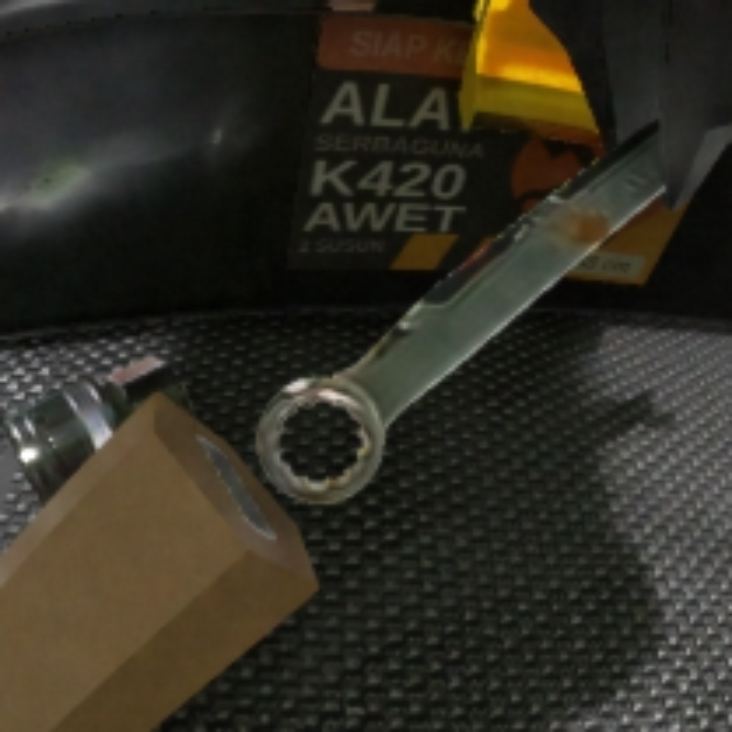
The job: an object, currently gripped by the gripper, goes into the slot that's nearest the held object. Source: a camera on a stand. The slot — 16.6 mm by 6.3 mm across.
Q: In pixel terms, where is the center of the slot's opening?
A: [235, 486]
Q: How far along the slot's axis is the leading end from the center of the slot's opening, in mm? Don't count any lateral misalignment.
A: 4.1 mm
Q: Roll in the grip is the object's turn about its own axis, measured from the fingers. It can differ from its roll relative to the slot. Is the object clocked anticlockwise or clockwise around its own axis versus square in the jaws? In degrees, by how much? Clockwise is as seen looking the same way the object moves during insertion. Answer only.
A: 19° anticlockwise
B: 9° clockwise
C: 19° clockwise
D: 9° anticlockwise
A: A
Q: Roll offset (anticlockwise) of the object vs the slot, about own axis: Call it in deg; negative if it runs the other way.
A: 29
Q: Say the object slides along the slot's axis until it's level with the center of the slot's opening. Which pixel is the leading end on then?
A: [248, 503]
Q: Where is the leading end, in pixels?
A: [272, 481]
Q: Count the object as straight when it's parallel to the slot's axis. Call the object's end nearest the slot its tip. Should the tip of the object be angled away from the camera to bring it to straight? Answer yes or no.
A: yes
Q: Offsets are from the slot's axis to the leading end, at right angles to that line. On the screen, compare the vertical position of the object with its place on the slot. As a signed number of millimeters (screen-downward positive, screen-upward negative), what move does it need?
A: -2.7 mm
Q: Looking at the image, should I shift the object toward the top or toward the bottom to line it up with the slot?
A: Shift it toward the top of the image.
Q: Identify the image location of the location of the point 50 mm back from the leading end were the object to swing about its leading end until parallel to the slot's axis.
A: [567, 235]
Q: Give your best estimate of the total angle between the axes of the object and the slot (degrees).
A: 8°
